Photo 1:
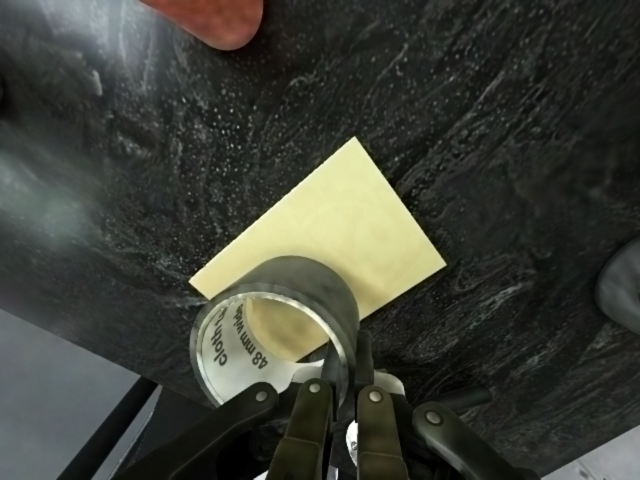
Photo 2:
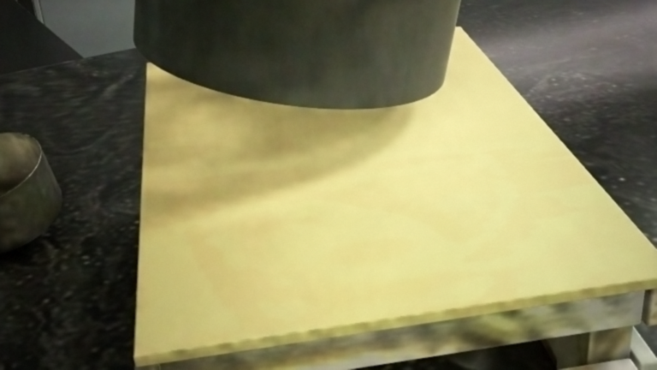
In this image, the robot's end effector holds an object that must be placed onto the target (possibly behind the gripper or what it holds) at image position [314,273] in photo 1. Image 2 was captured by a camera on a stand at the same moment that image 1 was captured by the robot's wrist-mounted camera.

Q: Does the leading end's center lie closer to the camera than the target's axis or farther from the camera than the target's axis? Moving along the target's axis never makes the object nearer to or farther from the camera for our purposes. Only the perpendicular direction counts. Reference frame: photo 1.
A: farther
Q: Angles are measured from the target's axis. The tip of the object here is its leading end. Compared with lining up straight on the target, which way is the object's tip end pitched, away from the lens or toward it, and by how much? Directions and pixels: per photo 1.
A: Away from the lens, 7°
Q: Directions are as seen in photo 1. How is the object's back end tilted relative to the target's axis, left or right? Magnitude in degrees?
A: left, 11°
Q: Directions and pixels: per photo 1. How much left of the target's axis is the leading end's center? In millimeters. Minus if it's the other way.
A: +9.8
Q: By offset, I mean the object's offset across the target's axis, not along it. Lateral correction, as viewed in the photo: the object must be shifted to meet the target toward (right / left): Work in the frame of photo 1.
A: Right
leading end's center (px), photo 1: (295, 316)
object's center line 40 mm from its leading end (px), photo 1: (274, 355)
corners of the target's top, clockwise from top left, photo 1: (186, 282), (354, 135), (448, 264), (286, 368)
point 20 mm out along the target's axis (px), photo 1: (313, 288)
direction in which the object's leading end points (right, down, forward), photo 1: [0.18, -0.20, 0.96]
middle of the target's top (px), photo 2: (345, 140)
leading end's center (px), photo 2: (291, 51)
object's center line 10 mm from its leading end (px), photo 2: (295, 17)
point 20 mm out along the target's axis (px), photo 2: (341, 72)
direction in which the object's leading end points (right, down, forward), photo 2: [-0.14, 0.89, 0.42]
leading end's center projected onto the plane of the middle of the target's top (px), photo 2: (296, 107)
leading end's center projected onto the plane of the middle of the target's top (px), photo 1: (297, 301)
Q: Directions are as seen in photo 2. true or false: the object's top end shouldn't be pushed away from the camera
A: true
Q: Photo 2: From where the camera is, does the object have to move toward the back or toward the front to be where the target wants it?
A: front
